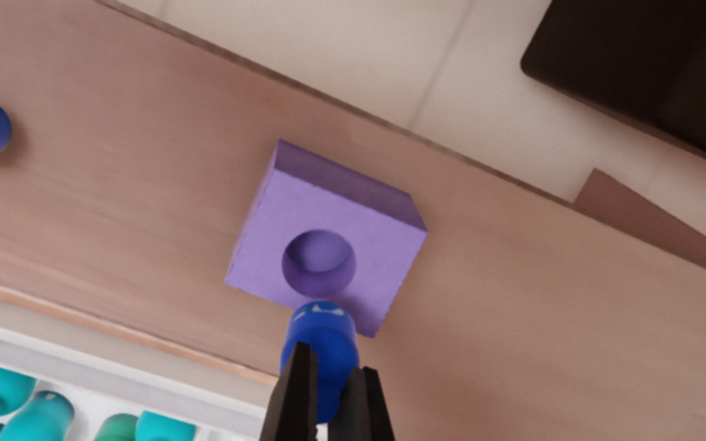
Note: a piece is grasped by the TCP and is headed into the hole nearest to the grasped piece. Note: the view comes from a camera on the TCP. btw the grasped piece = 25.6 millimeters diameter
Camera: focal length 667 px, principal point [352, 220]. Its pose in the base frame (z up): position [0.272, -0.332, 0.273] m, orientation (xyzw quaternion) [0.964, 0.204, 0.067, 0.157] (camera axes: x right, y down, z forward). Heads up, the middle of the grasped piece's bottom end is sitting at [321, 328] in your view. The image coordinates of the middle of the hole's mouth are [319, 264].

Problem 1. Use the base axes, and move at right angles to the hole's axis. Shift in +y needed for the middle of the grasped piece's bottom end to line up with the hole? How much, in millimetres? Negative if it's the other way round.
15.2
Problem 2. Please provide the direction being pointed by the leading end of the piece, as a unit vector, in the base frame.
[0.00, 0.10, -0.99]
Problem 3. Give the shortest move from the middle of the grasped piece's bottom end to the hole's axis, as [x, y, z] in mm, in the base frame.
[-7.2, 15.2, 0.0]
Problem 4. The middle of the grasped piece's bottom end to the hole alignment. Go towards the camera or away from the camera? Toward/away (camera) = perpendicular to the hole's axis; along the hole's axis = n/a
Towards
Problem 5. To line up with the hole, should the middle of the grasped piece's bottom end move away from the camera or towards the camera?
Towards
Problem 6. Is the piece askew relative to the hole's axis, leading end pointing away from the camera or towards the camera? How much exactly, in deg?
Towards, 5.2 deg
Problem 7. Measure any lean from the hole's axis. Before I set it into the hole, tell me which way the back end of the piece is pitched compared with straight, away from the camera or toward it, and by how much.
Away from the camera by 5.2°
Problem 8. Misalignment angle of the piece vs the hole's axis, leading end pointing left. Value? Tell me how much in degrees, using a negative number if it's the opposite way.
-2.5
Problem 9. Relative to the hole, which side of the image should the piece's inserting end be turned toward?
Left
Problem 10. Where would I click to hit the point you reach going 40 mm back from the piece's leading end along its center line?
[318, 405]
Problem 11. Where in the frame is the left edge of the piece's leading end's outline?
[287, 329]
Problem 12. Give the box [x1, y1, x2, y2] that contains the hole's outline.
[281, 229, 356, 298]
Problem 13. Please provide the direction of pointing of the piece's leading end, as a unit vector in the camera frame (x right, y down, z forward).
[-0.02, -0.42, 0.91]
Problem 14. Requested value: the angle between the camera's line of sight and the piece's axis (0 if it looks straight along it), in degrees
33.9 deg
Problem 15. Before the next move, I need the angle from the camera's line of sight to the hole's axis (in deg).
23.1 deg
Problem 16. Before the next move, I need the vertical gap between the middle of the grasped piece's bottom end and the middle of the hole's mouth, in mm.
17.6 mm
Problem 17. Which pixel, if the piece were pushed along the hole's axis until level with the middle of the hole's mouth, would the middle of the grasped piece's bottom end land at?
[320, 306]
